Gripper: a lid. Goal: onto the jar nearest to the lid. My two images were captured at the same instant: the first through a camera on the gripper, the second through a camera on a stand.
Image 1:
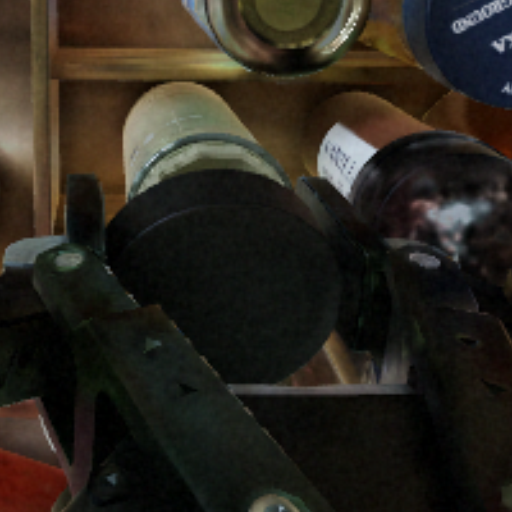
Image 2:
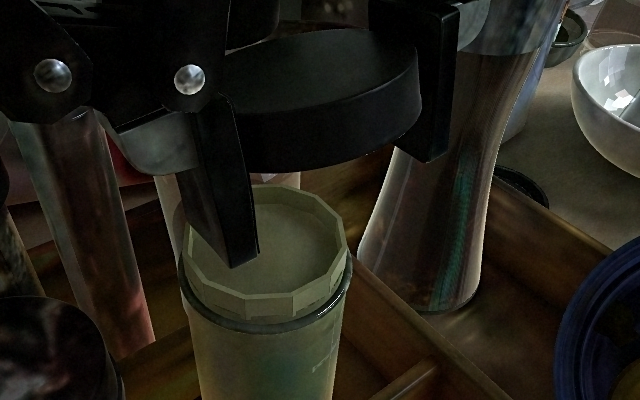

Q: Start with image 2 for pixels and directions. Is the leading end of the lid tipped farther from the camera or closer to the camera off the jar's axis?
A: closer

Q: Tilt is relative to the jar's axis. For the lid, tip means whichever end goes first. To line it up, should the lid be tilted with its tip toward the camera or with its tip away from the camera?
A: Tilt it 9.4° with its tip away from the camera.

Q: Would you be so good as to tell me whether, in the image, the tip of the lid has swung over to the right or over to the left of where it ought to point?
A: It has swung 12.1° over to the right.

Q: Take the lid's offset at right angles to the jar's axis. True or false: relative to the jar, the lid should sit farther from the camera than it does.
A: True

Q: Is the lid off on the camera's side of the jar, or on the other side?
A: the camera's side
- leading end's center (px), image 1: (208, 269)
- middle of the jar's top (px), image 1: (216, 230)
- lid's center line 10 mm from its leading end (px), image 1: (218, 302)
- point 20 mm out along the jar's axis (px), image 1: (229, 262)
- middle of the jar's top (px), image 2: (265, 235)
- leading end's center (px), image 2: (308, 116)
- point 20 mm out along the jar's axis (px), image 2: (264, 176)
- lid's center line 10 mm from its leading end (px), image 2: (300, 73)
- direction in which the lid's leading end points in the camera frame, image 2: [0.16, 0.84, 0.52]
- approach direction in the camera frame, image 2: [-0.05, 0.75, 0.65]
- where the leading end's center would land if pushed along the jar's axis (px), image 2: (302, 237)
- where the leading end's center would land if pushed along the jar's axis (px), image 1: (188, 207)

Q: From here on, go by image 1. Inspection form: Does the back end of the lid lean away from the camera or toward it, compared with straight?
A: The back end leans 15.2° away from the camera.

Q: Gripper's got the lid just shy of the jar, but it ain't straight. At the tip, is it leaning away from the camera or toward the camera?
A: Toward
